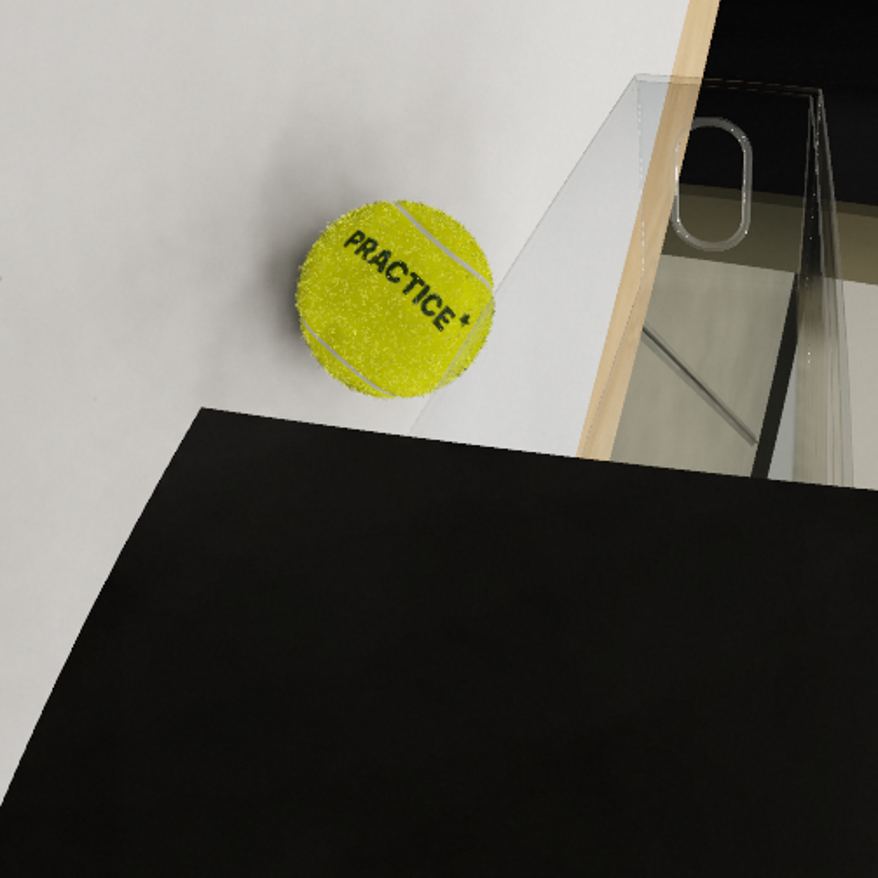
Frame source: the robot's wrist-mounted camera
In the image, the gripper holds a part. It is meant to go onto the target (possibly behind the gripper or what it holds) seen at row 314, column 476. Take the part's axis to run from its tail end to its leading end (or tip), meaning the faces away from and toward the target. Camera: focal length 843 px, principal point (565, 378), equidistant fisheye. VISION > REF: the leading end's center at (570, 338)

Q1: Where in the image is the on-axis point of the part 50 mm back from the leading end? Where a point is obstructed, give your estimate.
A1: (739, 352)

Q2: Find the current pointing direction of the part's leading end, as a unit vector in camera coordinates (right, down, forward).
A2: [-0.97, -0.09, 0.23]

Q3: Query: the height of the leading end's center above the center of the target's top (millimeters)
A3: 33.0 mm

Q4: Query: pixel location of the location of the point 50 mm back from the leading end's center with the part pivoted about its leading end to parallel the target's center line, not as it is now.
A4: (732, 367)

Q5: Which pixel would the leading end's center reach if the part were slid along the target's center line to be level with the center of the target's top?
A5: (478, 322)

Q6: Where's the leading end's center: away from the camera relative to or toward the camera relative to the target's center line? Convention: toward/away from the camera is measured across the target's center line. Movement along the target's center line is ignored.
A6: away

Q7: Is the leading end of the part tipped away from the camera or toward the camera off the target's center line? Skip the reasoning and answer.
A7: toward

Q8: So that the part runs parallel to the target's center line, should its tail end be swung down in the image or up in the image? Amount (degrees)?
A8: down, 5.3°

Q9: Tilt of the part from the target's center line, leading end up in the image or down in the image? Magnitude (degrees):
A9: down, 5.3°

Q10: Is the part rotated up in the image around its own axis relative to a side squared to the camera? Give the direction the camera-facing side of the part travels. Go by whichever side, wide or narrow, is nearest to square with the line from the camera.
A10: no
